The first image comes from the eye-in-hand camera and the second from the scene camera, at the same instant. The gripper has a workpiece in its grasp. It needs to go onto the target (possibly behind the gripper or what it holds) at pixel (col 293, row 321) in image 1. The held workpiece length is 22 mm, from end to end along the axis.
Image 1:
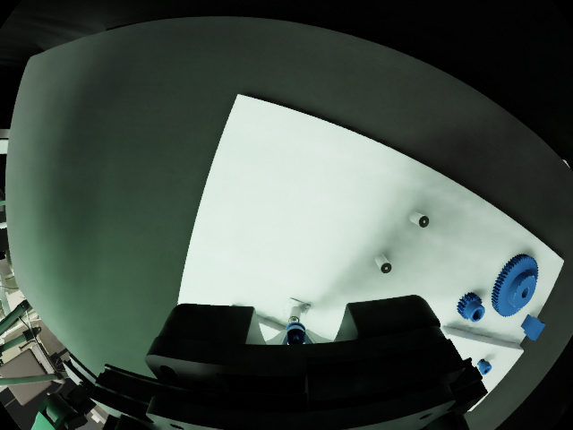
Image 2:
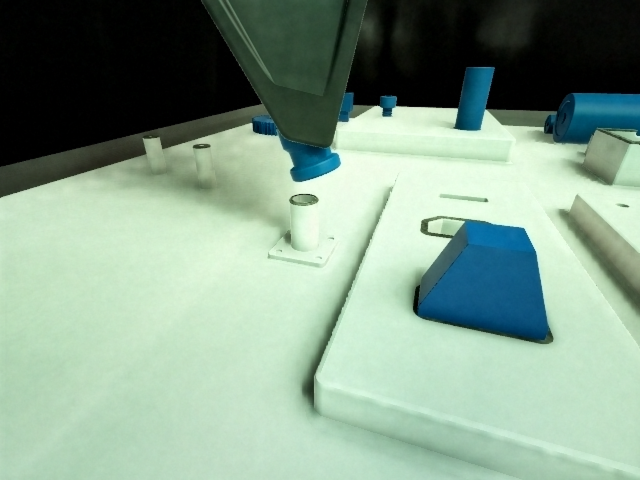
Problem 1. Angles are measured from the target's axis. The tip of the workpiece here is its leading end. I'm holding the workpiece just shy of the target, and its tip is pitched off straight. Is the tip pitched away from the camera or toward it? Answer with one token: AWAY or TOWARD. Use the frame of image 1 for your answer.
AWAY
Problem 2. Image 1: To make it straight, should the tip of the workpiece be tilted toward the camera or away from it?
The tip should be tilted 19° toward the camera.
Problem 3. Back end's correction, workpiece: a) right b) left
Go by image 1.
b
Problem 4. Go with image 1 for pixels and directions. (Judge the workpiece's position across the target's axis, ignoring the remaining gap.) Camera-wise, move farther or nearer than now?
Nearer
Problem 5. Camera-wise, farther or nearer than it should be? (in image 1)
Farther
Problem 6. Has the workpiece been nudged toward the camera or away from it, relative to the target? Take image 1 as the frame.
Away from it
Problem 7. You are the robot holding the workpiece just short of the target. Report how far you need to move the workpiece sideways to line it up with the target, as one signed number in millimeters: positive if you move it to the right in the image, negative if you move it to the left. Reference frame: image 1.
-2.7 mm
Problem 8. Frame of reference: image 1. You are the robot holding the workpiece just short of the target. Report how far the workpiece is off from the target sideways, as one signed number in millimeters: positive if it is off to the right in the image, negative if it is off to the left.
+2.7 mm
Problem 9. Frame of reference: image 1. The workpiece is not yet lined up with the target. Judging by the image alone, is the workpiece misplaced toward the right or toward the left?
Toward the right
